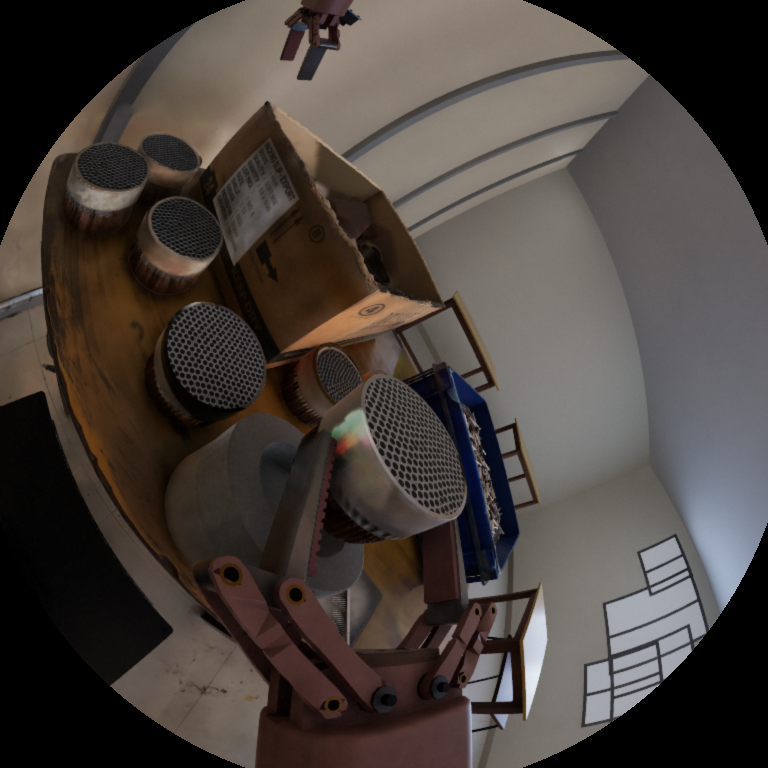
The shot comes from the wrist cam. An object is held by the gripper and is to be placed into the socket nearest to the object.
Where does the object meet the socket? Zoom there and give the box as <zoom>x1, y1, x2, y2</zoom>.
<zoom>210, 380, 470, 640</zoom>
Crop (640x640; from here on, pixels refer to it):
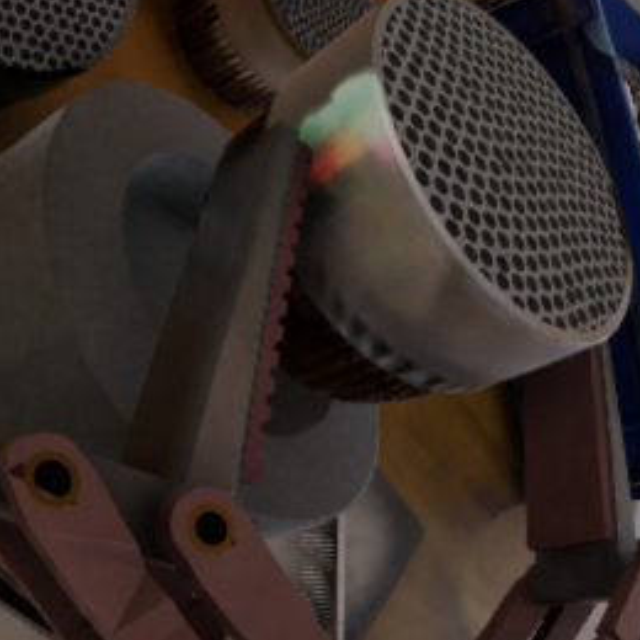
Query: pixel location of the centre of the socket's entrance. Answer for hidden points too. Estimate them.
(239, 288)
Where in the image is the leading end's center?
(335, 256)
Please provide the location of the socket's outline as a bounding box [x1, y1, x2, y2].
[122, 150, 334, 436]
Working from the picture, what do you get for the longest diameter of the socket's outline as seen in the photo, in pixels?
317 px
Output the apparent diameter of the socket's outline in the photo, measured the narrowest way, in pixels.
159 px
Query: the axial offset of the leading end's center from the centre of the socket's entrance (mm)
28.4 mm
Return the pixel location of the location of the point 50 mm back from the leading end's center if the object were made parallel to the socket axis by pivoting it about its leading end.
(513, 151)
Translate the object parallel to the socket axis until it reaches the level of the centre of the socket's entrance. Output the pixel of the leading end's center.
(246, 303)
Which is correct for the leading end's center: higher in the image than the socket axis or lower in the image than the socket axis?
lower
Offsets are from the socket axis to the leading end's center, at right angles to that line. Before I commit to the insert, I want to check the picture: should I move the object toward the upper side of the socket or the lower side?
Move it toward the upper side in the picture.
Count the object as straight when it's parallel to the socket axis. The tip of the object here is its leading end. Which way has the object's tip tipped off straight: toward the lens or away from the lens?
Away from the lens, by 20°.
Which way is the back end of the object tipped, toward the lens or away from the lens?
Toward the lens
